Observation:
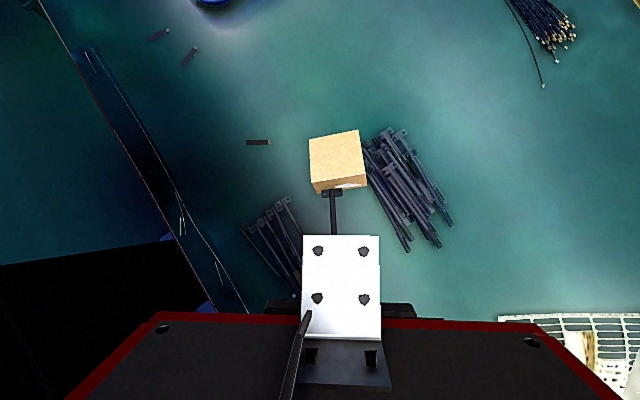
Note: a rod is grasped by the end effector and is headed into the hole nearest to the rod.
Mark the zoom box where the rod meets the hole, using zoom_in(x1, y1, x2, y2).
zoom_in(280, 160, 390, 270)
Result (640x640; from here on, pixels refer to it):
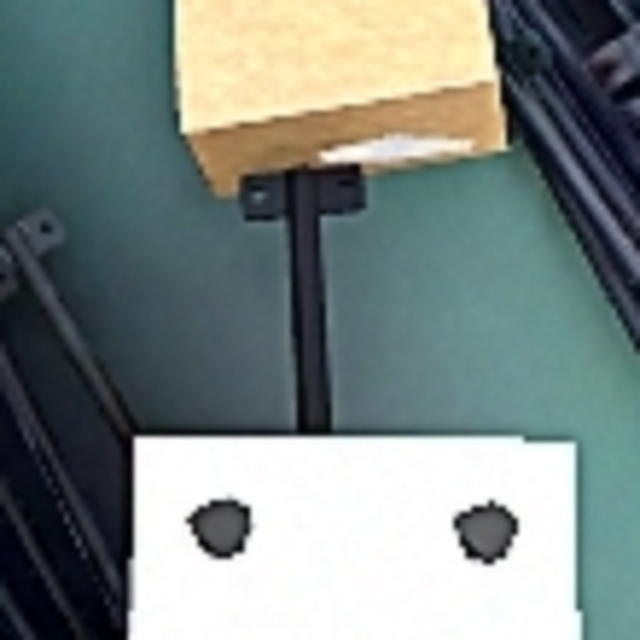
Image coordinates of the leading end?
(300, 169)
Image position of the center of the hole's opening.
(394, 148)
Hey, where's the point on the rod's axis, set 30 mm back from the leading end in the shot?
(311, 356)
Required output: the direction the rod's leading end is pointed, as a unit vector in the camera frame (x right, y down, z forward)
[-0.02, -0.88, 0.48]
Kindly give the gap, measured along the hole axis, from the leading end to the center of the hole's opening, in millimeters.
3 mm
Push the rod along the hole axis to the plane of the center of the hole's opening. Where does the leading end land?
(299, 150)
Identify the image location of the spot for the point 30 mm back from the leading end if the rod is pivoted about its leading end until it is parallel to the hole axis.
(318, 358)
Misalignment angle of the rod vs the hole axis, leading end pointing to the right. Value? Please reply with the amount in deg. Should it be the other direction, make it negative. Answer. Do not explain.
2
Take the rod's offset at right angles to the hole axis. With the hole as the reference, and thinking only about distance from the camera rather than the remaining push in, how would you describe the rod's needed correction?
Further from the camera
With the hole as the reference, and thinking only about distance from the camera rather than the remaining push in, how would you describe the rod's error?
Closer to the camera than the target
